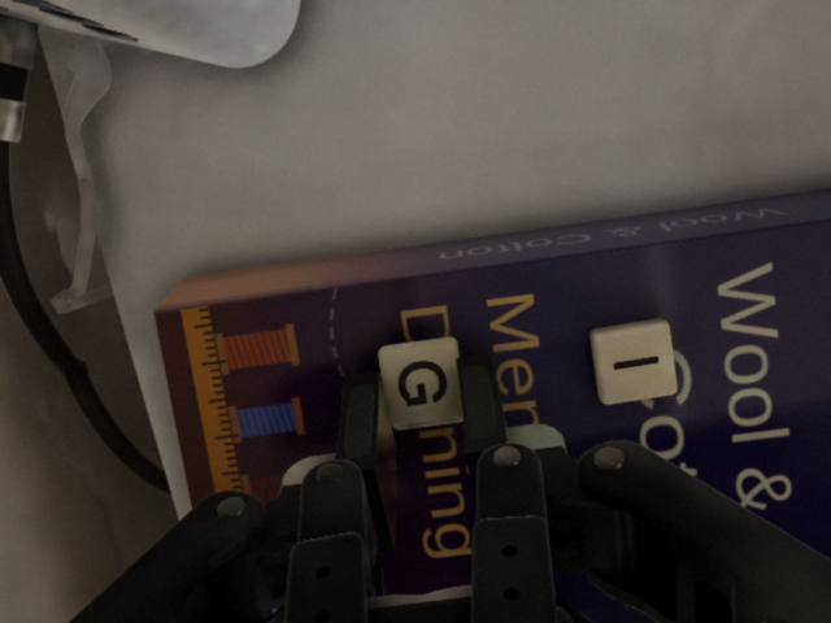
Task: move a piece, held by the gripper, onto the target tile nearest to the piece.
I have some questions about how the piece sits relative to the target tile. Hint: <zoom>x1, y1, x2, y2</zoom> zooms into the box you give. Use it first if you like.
<zoom>340, 290, 530, 480</zoom>
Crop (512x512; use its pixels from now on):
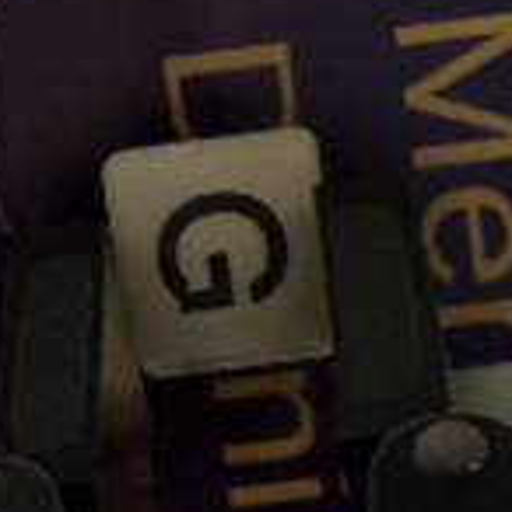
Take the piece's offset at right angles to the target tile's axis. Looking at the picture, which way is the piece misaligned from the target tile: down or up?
Up
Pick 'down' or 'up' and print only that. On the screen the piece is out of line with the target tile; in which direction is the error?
up
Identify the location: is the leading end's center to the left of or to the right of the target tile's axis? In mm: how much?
left, 0.4 mm
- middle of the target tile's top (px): (229,272)
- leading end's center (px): (223,243)
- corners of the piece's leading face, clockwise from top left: (103,152), (314,124), (343,333), (133,360)
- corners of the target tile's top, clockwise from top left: (110,186), (317,157), (346,357), (142,384)
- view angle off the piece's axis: 8.7°
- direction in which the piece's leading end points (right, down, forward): [0.04, -0.06, 1.00]
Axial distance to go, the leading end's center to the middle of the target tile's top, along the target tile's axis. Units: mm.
Can't tell exactly when looking along the axis: about 0 to 12 mm. A side view would settle it.
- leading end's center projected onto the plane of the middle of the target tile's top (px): (225,227)
